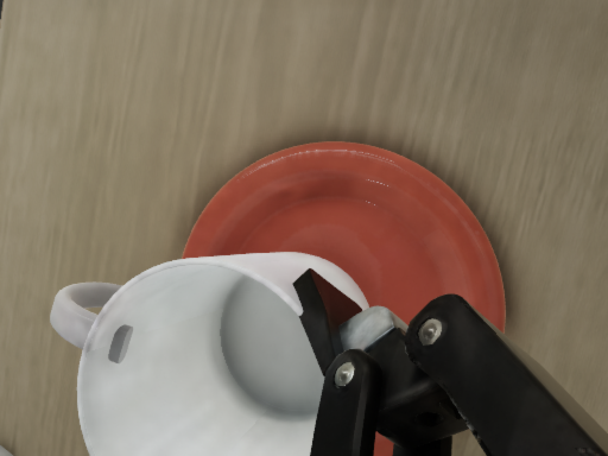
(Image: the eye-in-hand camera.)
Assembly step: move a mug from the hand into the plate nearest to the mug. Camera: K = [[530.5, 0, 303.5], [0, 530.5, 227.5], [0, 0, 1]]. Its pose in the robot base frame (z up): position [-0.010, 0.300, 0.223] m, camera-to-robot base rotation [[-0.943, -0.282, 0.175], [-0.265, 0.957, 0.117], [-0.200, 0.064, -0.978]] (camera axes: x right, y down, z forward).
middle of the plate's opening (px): [328, 311]
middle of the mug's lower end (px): [296, 332]
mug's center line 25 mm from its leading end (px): [276, 347]
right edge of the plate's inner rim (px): [473, 317]
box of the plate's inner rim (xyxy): [199, 173, 471, 445]
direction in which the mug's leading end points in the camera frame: [0.27, -0.03, 0.96]
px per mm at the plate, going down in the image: 2.4
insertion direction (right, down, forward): [0.20, -0.06, 0.98]
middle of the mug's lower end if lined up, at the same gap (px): [326, 314]
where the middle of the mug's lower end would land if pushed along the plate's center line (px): [299, 329]
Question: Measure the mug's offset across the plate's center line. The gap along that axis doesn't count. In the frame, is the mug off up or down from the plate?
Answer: down
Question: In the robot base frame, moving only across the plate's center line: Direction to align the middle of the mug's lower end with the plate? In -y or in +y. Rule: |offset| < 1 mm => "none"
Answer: -y
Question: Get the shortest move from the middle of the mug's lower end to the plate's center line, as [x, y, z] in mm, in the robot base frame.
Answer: [-9.6, -11.0, 0.0]
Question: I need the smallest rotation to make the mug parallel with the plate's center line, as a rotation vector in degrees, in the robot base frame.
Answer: [-1, -4, 0]
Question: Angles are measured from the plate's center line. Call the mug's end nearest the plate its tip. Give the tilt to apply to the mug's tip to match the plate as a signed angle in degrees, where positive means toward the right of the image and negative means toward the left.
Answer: -4°
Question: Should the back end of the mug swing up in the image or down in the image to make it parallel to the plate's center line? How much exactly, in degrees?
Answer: 2° down
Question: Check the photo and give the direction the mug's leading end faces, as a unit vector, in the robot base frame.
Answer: [-0.08, 0.01, -1.00]
